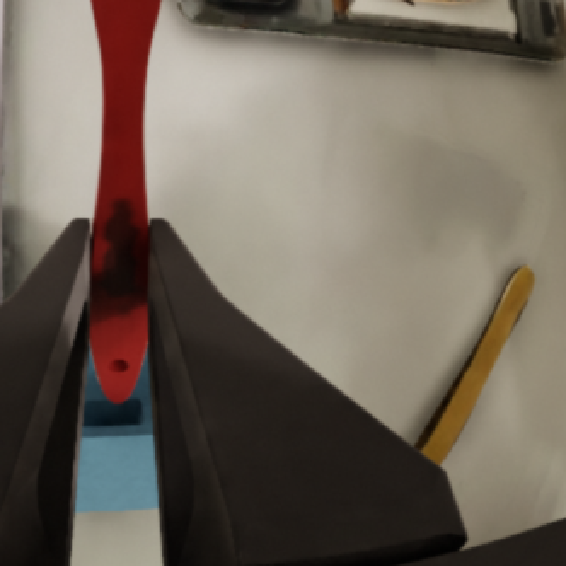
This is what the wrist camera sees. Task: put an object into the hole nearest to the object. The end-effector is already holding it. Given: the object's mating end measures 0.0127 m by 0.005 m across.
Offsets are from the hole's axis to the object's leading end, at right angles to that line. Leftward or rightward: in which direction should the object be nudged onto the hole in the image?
Leftward
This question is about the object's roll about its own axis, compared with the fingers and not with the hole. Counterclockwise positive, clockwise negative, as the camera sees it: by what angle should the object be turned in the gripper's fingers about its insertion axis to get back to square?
-3°
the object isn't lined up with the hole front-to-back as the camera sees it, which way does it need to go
forward, toward the camera
